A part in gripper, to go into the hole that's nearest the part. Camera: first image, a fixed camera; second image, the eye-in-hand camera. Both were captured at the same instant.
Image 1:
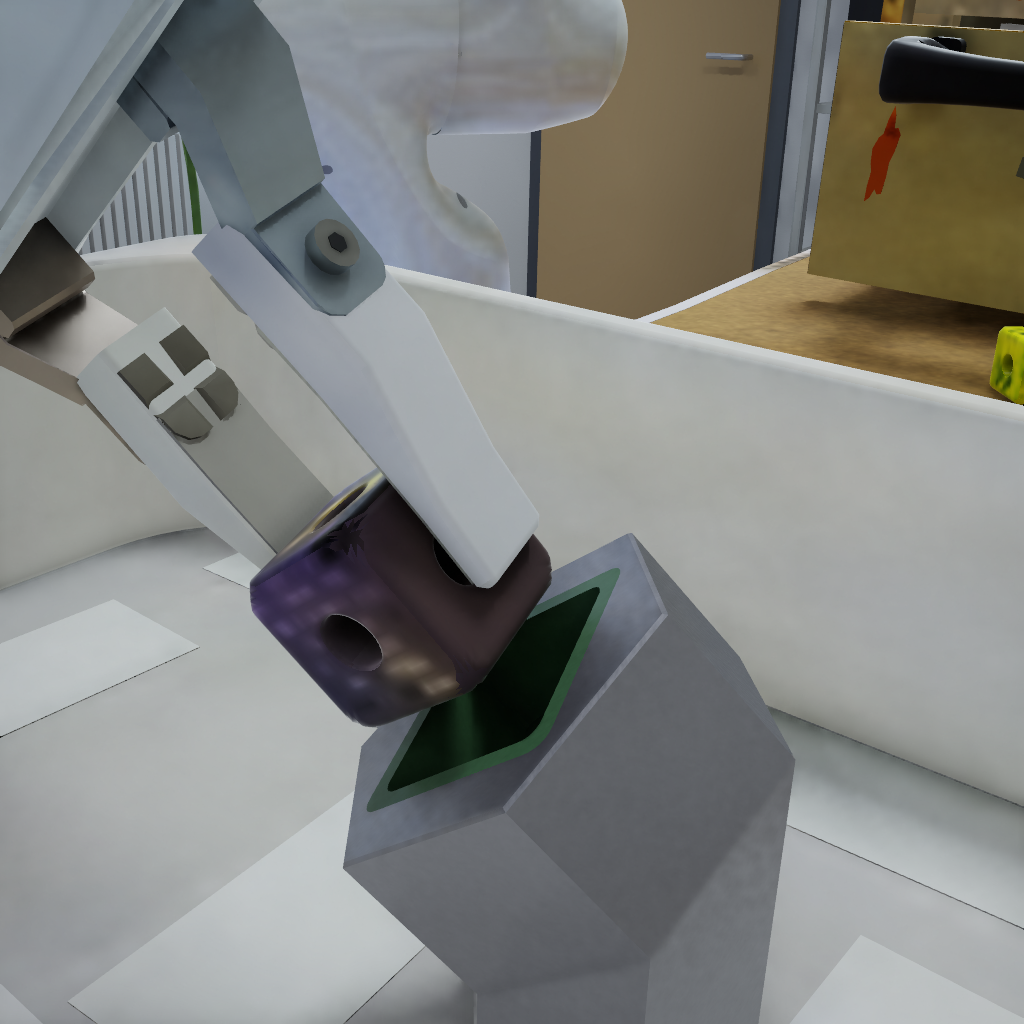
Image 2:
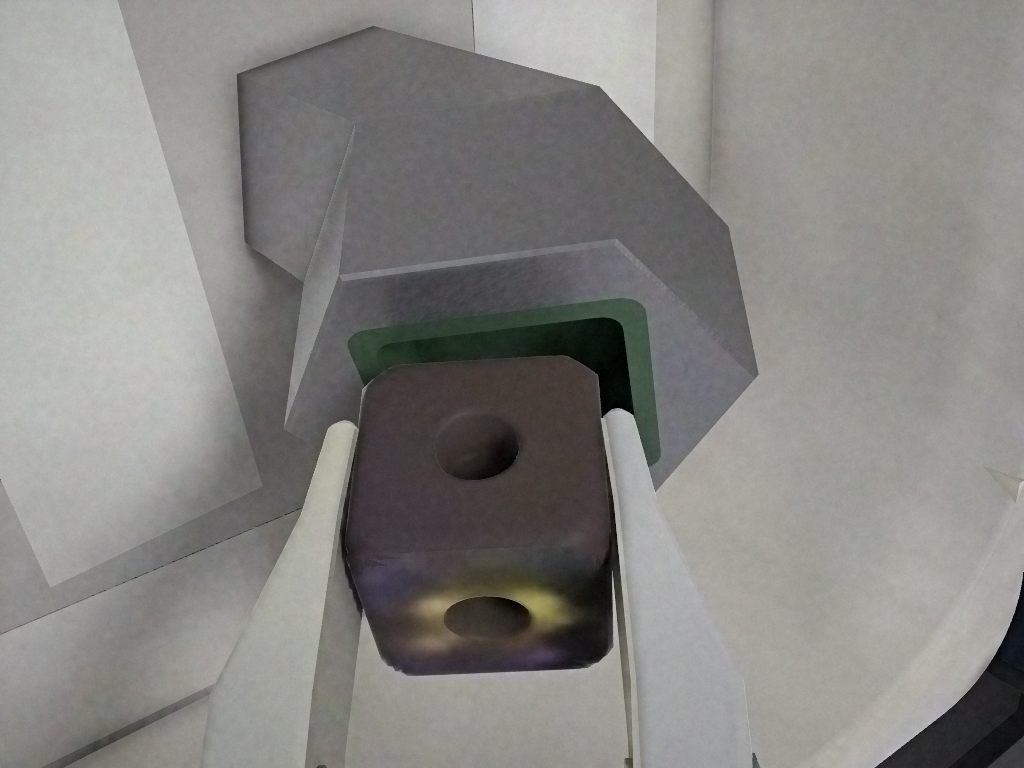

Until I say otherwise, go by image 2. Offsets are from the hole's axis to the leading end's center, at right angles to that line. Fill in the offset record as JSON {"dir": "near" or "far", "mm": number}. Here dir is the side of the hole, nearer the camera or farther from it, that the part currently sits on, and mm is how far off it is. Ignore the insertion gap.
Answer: {"dir": "near", "mm": 3.3}

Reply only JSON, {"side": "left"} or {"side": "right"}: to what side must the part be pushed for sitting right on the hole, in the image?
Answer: {"side": "right"}

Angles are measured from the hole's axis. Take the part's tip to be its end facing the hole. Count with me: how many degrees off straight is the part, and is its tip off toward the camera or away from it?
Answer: 4 degrees, away from the camera.

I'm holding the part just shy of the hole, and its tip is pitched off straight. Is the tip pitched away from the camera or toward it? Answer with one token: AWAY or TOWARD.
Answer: AWAY

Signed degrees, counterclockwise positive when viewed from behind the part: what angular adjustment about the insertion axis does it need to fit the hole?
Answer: +5
